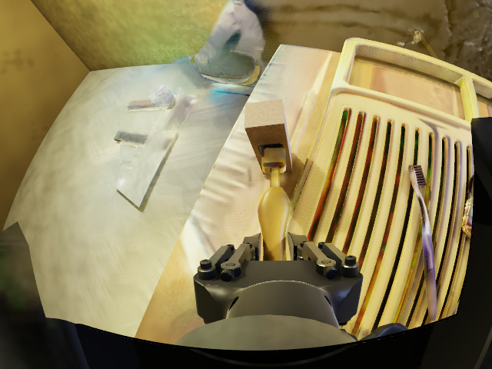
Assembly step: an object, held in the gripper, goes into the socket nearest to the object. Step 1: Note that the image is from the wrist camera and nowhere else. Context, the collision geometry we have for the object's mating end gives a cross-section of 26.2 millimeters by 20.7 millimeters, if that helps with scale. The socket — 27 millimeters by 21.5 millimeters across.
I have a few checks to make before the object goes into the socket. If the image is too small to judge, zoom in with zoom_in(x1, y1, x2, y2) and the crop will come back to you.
zoom_in(190, 90, 340, 240)
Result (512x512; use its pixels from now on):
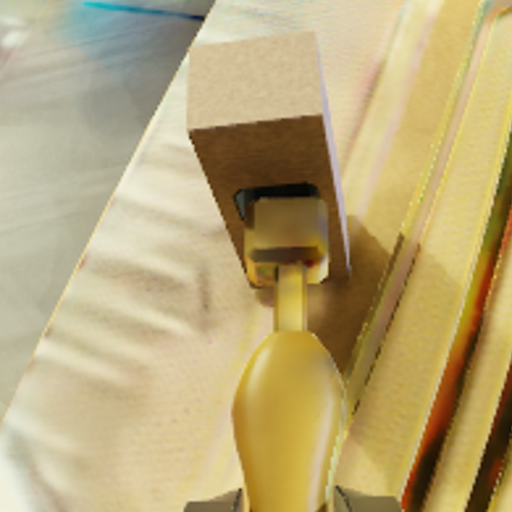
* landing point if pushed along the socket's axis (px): (285, 185)
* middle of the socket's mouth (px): (278, 203)
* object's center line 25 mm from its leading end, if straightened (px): (288, 278)
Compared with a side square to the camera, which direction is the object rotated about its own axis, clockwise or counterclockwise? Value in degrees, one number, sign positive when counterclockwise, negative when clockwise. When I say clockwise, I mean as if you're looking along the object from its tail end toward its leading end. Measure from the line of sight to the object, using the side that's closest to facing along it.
0
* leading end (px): (286, 209)
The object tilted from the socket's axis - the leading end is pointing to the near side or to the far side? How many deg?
far side, 2°
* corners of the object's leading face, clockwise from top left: (249, 196), (321, 193), (321, 223), (252, 225)
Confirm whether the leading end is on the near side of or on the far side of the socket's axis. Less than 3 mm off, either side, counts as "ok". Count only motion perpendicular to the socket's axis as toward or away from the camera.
near side
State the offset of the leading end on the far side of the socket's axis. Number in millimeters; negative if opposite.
-11.4
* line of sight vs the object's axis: 56°
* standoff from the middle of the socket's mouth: 9.7 mm
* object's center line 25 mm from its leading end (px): (289, 276)
